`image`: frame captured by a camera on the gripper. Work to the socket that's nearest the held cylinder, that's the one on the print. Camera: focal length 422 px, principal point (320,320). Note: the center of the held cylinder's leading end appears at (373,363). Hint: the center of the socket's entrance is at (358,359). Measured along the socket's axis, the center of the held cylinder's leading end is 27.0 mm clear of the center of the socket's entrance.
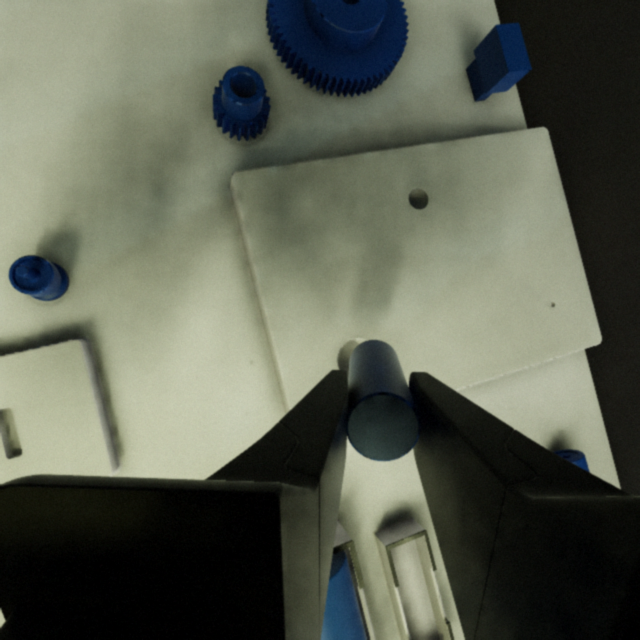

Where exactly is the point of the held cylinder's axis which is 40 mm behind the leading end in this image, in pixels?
(380,411)

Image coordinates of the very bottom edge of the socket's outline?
(357,381)

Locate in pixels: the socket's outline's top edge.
(359,338)

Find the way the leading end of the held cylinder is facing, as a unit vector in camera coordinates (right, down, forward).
[0.08, -0.19, 0.98]

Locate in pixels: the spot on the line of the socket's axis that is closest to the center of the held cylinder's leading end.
(385,360)

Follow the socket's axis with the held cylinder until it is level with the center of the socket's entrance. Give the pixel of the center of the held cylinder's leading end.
(348,361)

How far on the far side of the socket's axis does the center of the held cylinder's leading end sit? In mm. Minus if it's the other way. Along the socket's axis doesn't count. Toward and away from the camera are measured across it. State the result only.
-3.9

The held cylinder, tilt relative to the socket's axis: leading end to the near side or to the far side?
far side

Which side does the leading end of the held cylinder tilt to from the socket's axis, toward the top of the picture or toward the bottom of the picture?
up

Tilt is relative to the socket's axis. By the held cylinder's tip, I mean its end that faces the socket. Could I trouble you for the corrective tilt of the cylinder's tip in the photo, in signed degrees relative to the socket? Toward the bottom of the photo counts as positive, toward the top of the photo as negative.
+16°
